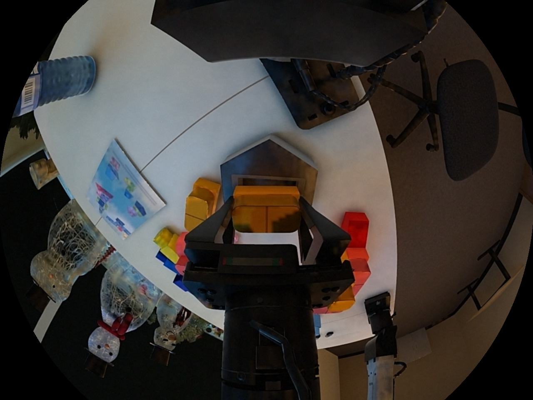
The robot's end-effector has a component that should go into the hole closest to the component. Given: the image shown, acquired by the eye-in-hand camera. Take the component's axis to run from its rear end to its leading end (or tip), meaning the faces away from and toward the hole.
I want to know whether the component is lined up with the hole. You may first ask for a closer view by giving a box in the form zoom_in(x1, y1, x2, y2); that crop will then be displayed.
zoom_in(210, 150, 320, 260)
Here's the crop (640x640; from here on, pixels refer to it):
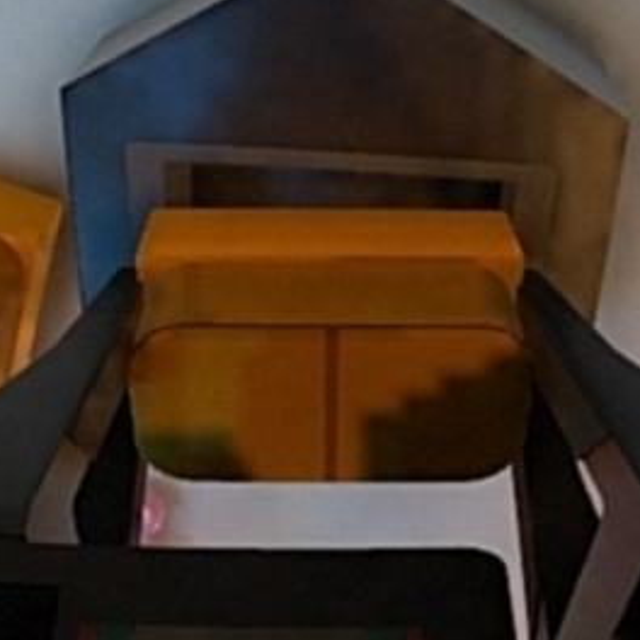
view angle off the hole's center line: 30.2°
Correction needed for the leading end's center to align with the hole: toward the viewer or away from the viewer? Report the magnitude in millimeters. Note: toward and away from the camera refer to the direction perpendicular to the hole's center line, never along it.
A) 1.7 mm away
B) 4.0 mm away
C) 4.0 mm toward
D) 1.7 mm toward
C
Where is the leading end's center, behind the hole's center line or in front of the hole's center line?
behind
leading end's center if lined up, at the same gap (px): [332, 268]
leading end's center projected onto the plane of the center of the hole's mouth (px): [331, 266]
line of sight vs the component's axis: 27.2°
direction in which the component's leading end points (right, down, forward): [-0.01, -0.46, 0.89]
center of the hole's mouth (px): [335, 248]
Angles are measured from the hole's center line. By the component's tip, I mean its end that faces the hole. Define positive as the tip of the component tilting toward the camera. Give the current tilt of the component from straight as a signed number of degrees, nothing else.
-5.4
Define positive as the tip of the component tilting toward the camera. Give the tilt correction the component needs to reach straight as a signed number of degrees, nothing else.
5.4
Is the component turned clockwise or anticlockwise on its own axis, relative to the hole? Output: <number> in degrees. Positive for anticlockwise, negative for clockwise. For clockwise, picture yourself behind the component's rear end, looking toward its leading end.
+1.0
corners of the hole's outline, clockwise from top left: [162, 160], [517, 181], [498, 330], [171, 309]
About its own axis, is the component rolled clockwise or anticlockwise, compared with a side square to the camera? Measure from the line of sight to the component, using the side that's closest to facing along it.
clockwise
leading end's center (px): [328, 287]
